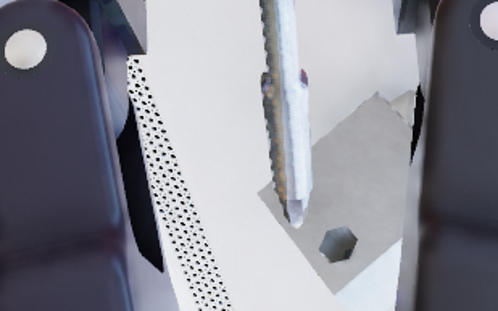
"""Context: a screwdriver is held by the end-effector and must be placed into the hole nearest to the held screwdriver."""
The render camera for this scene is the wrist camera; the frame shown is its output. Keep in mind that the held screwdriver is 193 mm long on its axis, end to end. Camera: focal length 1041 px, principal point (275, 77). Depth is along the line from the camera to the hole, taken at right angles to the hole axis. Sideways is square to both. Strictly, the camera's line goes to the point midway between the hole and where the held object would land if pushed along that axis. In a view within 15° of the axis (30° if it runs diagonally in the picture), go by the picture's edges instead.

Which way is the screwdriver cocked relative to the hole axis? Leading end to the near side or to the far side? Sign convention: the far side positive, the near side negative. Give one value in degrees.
12
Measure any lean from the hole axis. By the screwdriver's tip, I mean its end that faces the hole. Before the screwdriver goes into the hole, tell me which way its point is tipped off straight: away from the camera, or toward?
Away
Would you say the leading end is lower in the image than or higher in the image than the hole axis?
lower
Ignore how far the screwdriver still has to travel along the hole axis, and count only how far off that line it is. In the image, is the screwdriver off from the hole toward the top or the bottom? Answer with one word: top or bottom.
bottom
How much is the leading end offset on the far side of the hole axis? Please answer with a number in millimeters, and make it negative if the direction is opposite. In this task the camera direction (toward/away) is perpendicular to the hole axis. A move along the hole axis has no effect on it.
1.8
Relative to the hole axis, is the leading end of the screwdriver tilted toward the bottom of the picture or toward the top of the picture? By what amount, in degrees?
17° down
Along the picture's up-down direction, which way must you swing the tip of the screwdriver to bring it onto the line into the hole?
Upward
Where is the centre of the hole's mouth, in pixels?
(338, 244)
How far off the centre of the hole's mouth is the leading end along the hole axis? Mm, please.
16.9 mm
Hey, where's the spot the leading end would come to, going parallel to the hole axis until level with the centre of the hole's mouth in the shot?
(322, 251)
